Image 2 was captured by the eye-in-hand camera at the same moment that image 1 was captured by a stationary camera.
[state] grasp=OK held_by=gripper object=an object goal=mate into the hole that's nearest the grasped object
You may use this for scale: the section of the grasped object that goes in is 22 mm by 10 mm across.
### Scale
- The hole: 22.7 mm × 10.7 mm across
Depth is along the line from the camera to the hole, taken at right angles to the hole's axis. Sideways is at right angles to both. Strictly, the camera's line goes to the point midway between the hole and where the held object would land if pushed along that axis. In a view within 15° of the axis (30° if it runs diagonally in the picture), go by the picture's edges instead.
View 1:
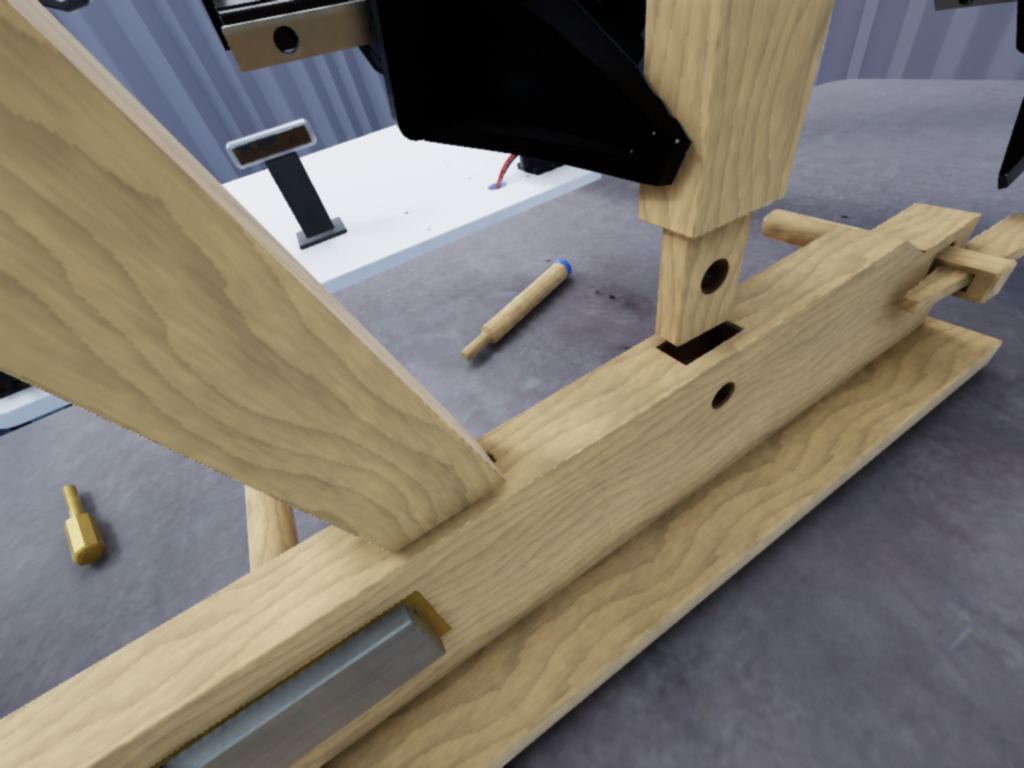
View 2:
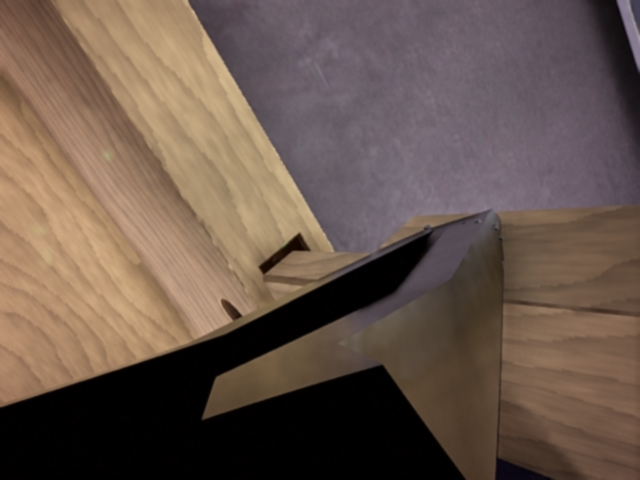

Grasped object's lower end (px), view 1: [692, 327]
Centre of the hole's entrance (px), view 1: [699, 337]
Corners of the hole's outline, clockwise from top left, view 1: [657, 346], [711, 314], [743, 328], [686, 364]
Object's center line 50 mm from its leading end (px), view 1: [718, 146]
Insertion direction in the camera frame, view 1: [0.21, 0.72, 0.66]
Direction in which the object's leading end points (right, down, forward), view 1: [0.16, 0.73, 0.66]
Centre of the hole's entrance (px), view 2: [307, 294]
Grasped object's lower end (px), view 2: [303, 304]
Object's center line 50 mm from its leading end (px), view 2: [488, 335]
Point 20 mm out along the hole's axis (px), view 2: [364, 306]
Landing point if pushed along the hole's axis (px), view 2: [297, 303]
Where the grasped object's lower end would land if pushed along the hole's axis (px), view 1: [691, 333]

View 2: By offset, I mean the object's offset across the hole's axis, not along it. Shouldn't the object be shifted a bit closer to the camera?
No

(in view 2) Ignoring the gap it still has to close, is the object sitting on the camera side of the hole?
Yes

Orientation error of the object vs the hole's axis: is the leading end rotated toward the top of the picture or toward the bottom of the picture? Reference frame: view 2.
Down

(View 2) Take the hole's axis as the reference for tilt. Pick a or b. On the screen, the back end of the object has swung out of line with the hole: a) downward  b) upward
b

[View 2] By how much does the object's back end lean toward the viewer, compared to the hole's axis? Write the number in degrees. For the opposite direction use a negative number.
1

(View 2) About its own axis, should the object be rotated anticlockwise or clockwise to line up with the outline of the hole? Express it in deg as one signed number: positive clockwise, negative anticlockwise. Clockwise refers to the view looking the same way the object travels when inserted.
-1

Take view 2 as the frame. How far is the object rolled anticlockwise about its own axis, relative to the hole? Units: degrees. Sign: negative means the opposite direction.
-1
